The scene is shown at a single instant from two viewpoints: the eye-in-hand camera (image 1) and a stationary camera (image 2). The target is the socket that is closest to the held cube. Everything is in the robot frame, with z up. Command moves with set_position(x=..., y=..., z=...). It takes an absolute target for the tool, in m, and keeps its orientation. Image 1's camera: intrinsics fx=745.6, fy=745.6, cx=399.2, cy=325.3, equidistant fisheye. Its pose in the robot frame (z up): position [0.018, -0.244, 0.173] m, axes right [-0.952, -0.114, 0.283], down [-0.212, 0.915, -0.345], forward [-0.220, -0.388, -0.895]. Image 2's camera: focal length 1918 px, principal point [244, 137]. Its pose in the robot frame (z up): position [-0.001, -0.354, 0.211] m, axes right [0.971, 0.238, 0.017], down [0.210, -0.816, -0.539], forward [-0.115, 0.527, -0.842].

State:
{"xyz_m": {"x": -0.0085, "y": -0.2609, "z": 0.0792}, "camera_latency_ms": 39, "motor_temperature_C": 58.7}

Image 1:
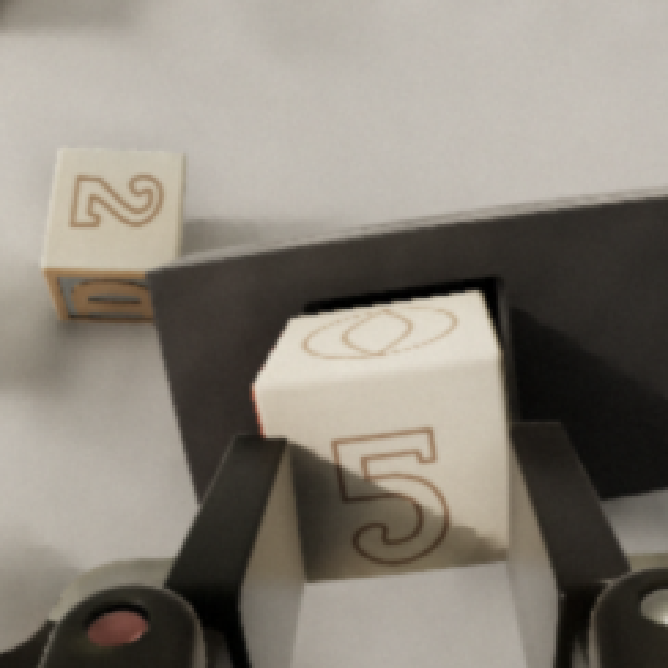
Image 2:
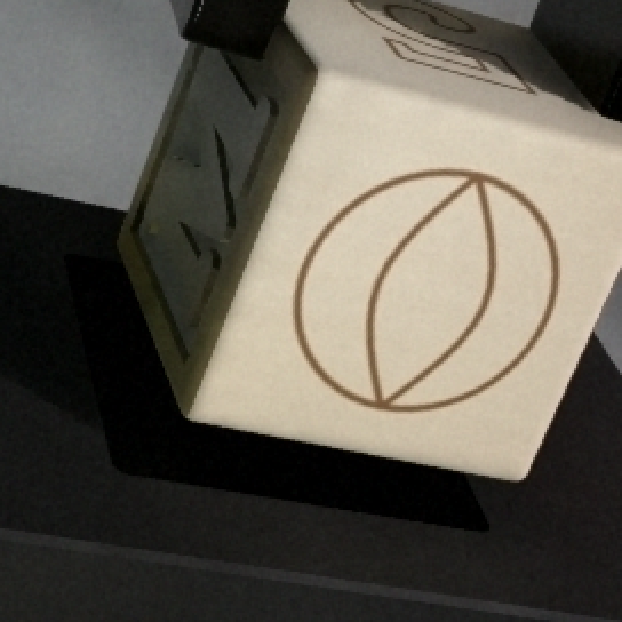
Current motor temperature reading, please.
58.7 C
